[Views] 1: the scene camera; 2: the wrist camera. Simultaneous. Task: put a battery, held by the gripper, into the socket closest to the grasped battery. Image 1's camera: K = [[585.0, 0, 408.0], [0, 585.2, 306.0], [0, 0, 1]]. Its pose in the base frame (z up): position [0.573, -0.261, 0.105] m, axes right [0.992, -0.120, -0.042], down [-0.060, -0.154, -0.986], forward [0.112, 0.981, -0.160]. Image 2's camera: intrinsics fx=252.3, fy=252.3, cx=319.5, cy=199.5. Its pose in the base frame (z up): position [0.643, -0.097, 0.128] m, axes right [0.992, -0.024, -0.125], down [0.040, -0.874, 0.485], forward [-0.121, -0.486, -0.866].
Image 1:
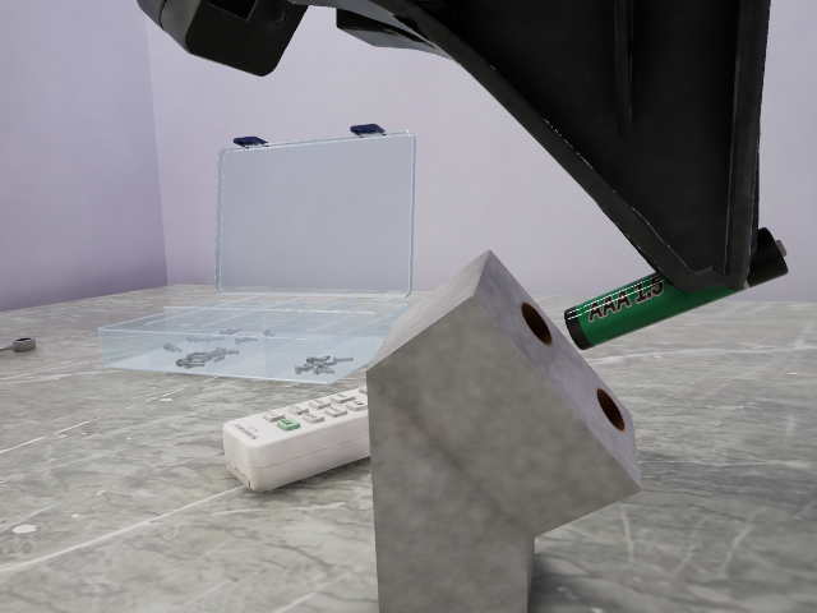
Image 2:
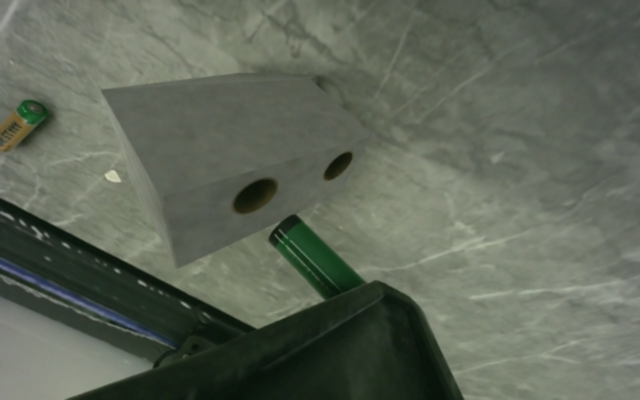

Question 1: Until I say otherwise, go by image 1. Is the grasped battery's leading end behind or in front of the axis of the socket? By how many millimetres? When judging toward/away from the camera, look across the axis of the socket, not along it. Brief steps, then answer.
Image 1: leading end at [572, 331], socket at [536, 323]
Image 2: leading end at [281, 226], socket at [255, 196]
Let g be the gap along the axis, d the offset away from image 1's camera, and s the offset downward in image 1
s ≈ 5.9 mm
In image 1 it looks 5.7 mm out along the axis: 0.95 g + 0.32 d - 0.01 s = 5.7
In image 2 it looks 0.5 mm across the axis (right is positive): 0.77 d + 0.64 s = 0.5
Solving: g = 7.5 mm, d = -4.3 mm
Answer: 4.3 mm in front
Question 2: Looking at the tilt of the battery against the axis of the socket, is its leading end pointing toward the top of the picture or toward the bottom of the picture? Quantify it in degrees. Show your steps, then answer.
Leading end at [572, 331]
30 mm back along its center line: [707, 277]
If it were straight, that would be at [694, 256]
The difference has a component of 25.4 px toward the bottom of the picture
At about 4.99 px/mm, that's 25.4 / 4.99 = 5.1 mm
Its back end leans asin(5.1 / 30) = 10° that way, so its leading end points toward the top of the picture
Answer: 10° up
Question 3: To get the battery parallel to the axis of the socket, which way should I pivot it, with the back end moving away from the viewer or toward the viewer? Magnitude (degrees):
2° toward
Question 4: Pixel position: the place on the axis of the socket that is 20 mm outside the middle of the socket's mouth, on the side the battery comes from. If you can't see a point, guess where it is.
[607, 277]
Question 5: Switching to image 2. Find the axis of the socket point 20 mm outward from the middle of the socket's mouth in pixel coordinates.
[304, 261]
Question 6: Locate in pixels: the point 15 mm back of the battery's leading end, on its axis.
[322, 268]
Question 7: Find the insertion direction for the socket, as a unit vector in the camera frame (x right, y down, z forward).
[-0.61, -0.71, 0.35]
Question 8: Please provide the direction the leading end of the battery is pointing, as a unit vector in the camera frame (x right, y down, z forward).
[-0.72, -0.66, 0.22]
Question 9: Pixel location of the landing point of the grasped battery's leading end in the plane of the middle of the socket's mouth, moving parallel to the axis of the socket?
[265, 206]
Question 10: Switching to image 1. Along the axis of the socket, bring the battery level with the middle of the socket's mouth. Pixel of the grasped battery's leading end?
[545, 347]
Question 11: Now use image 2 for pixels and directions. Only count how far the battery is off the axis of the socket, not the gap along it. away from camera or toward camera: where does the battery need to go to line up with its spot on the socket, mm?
toward camera, 7.2 mm
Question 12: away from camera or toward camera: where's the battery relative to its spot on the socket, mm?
away from camera, 7.2 mm
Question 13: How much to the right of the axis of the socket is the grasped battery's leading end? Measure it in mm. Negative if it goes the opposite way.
0.5
